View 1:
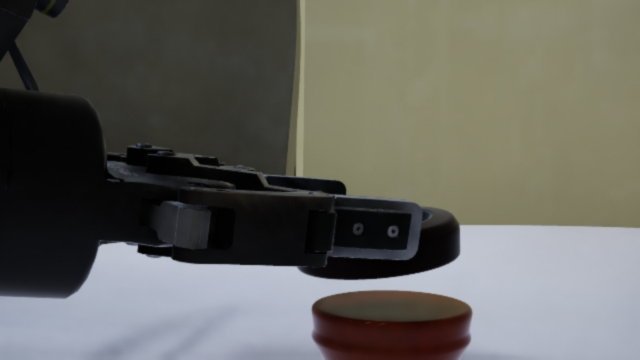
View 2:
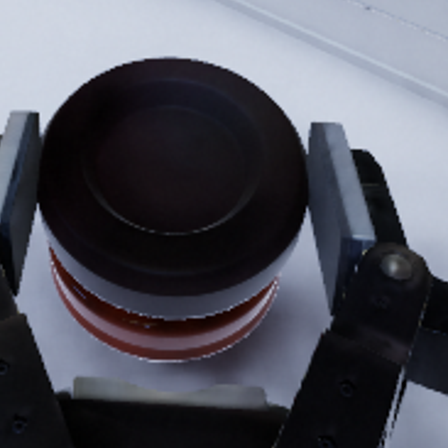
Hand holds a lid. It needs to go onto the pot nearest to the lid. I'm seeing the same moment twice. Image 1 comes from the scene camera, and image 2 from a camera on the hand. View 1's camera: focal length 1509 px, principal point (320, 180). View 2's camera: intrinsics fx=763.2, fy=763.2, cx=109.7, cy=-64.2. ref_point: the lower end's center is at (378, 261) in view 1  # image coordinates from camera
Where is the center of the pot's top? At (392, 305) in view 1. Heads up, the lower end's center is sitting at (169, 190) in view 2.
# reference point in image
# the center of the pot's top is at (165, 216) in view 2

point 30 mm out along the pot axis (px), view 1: (393, 231)
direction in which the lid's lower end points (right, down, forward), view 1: [0.09, 0.98, 0.16]
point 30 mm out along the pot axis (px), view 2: (167, 138)
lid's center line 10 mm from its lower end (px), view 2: (170, 167)
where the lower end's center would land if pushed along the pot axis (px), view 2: (168, 238)
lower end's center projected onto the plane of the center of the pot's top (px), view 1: (377, 306)
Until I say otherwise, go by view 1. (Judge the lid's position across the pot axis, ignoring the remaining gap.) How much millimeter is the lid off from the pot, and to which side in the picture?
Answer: 6 mm to the left
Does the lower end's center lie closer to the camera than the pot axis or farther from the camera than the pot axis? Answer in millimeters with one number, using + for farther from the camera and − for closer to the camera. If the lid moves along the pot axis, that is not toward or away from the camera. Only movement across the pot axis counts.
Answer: -4
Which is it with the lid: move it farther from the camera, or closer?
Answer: Move it farther from the camera, 4 mm.
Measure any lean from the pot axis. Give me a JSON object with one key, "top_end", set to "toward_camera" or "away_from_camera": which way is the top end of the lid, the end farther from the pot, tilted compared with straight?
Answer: {"top_end": "toward_camera"}
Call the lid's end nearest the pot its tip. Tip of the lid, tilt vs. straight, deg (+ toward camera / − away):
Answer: -2.2°
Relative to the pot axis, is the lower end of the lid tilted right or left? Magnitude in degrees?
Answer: 5.9° right
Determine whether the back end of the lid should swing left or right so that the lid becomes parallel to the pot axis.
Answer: right
